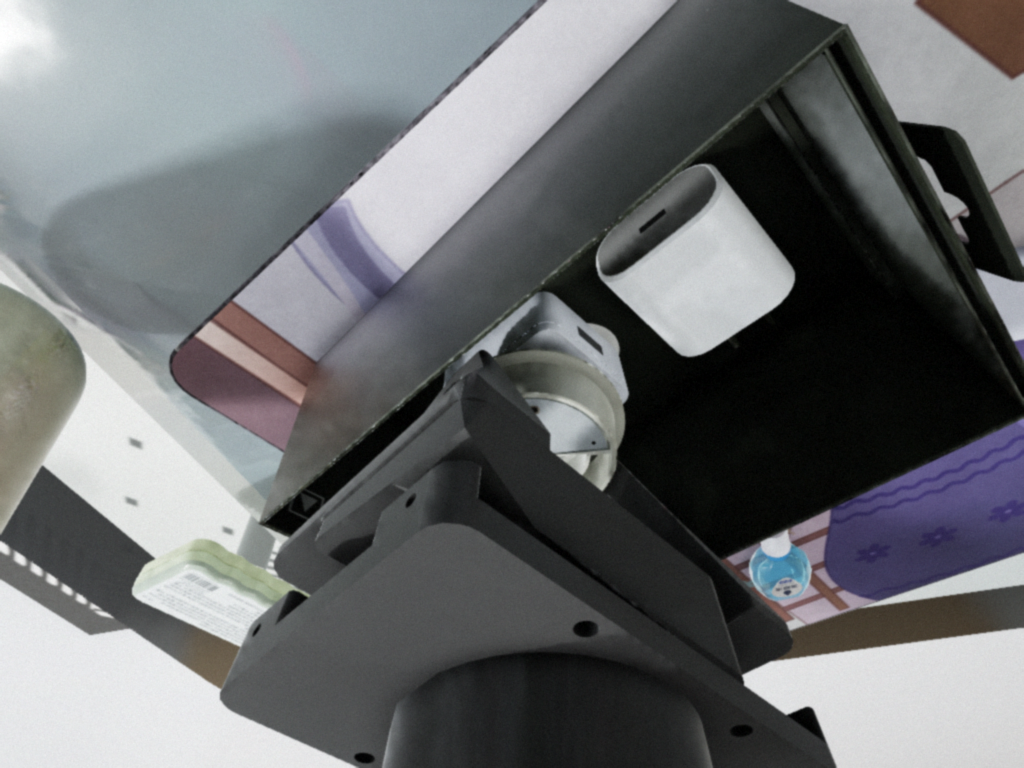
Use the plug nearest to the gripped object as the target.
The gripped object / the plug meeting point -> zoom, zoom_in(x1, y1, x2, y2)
zoom_in(360, 240, 680, 560)
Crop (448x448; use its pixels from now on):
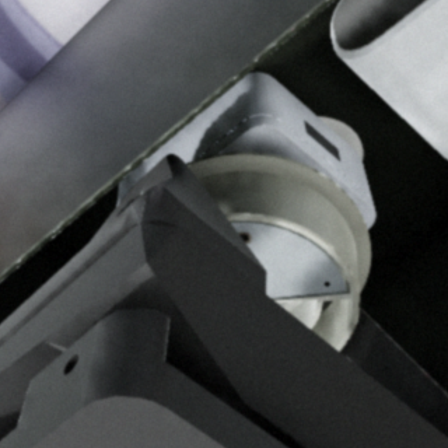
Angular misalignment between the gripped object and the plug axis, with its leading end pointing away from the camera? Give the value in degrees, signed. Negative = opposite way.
+7
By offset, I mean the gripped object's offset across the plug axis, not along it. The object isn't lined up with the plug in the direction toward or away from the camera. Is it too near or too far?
Too near
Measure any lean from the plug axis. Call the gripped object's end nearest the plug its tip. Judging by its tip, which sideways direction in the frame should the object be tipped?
Left
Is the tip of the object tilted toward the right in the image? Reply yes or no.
yes
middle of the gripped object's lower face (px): (247, 253)
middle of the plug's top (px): (244, 232)
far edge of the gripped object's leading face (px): (253, 340)
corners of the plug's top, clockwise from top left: (102, 245), (263, 115), (387, 219), (228, 326)
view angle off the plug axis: 43°
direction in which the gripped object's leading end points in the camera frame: [0.07, -0.57, 0.82]
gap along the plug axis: 10 mm
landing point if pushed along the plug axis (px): (245, 224)
